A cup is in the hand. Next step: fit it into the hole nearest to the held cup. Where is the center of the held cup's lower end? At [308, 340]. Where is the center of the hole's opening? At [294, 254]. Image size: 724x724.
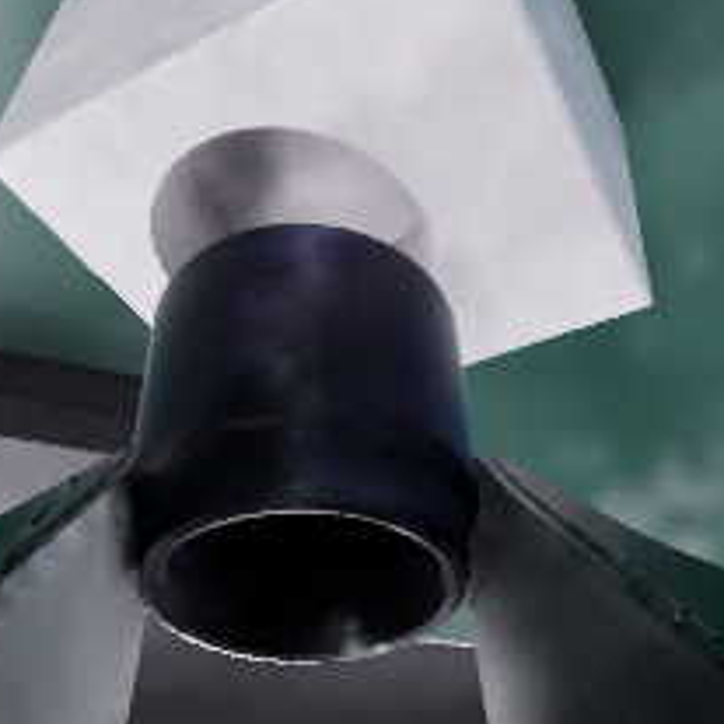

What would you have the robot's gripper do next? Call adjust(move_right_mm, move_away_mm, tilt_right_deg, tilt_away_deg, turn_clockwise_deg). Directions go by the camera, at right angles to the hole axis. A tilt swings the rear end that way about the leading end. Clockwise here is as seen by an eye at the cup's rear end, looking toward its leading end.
adjust(-3.5, 3.9, -6, 1, 0)
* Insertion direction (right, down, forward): [0.04, -0.80, 0.60]
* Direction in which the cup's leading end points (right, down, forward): [-0.06, -0.80, 0.60]
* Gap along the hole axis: 20 mm
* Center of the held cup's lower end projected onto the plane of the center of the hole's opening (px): [322, 237]
